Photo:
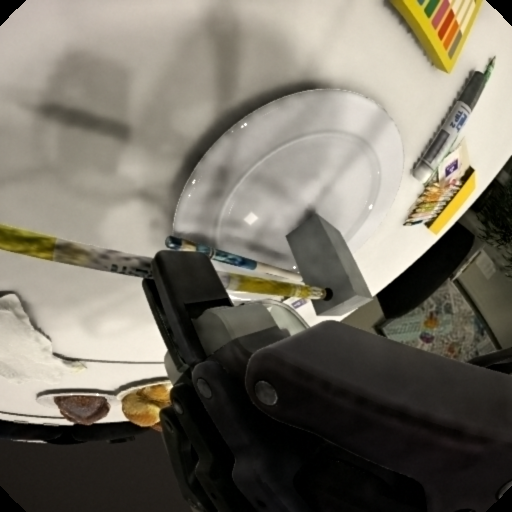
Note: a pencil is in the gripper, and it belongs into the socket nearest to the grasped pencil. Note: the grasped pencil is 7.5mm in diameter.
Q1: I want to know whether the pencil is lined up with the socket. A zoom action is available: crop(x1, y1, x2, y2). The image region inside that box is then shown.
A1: crop(280, 240, 380, 340)
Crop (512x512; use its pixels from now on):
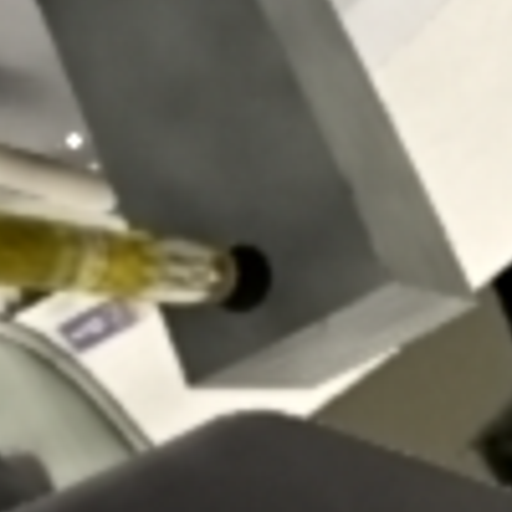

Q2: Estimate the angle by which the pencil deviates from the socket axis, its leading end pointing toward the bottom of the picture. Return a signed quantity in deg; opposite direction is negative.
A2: -2

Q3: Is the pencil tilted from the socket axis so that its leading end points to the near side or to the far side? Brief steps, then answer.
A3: Leading end at [216, 275]
30 mm back along its center line: [60, 255]
If it were straight, that would be at [86, 249]
The difference has a component of 25.6 px to the far side
At about 8.28 px/mm, that's 25.6 / 8.28 = 3.1 mm
Its back end leans asin(3.1 / 30) = 6° that way, so its leading end points to the near side
Answer: near side

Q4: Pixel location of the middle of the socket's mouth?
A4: [240, 278]

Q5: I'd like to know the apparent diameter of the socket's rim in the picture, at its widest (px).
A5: 70 px

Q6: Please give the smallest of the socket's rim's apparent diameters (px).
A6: 62 px

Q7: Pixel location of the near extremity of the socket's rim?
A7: [272, 284]

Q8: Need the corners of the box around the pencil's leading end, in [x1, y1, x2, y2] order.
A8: [192, 247, 240, 303]

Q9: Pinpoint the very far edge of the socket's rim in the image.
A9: [209, 272]

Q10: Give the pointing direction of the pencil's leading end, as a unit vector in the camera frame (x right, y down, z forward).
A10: [0.74, 0.19, 0.65]

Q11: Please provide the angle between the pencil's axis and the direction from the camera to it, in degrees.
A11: 32°

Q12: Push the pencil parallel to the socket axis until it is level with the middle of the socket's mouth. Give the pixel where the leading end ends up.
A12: [242, 280]
